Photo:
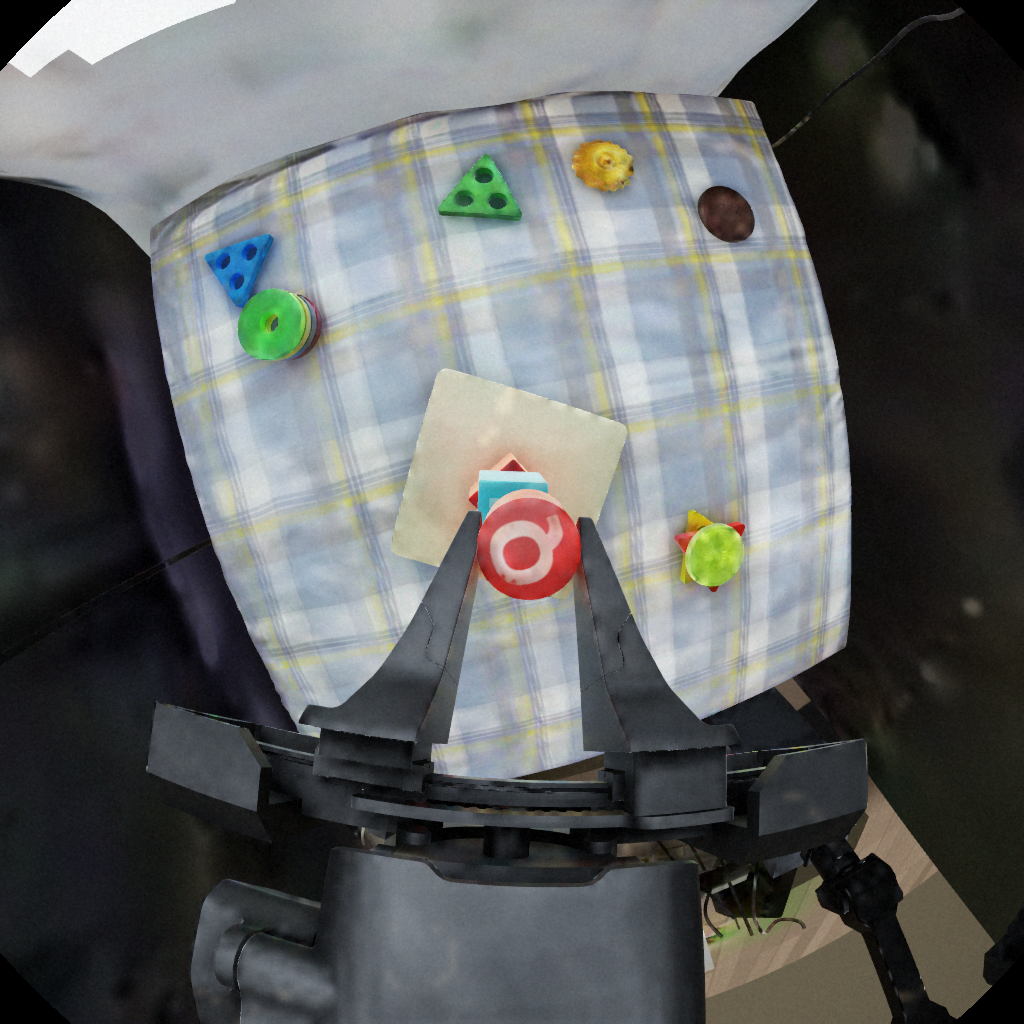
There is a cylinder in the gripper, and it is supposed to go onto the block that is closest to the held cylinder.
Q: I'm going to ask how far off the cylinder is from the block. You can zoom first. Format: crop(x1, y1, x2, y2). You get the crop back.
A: crop(460, 420, 630, 590)
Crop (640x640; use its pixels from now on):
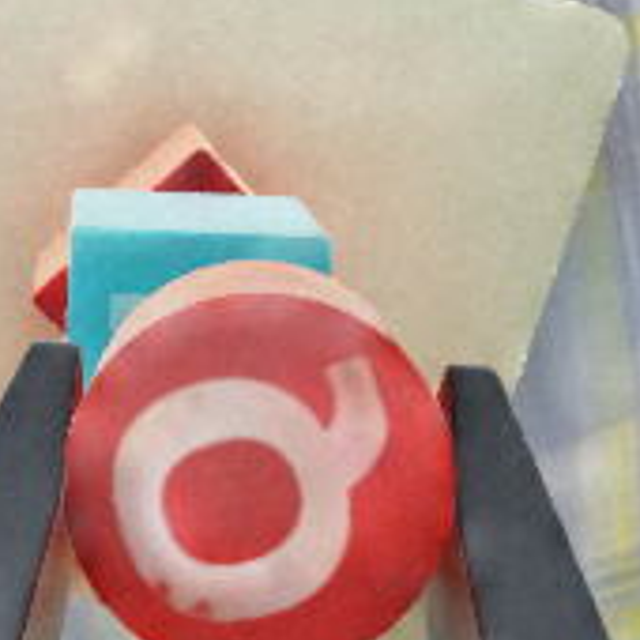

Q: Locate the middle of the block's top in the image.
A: (196, 362)

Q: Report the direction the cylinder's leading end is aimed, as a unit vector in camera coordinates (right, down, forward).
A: [0.02, -0.14, 0.99]

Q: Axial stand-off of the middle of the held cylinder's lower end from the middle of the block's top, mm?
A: Unclear when looking along the axis: about 30 to 50 mm. A look from the side would settle it.

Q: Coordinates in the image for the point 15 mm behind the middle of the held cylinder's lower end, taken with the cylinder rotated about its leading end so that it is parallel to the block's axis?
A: (270, 473)

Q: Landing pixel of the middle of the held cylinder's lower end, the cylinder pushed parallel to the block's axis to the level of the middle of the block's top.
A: (226, 342)

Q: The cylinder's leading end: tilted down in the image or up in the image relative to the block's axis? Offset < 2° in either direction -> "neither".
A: Down

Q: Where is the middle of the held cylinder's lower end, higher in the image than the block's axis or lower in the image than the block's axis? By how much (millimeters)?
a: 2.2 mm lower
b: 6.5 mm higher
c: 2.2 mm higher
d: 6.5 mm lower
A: c

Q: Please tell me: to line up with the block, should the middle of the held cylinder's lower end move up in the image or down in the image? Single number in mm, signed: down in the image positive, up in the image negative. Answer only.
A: 2.2
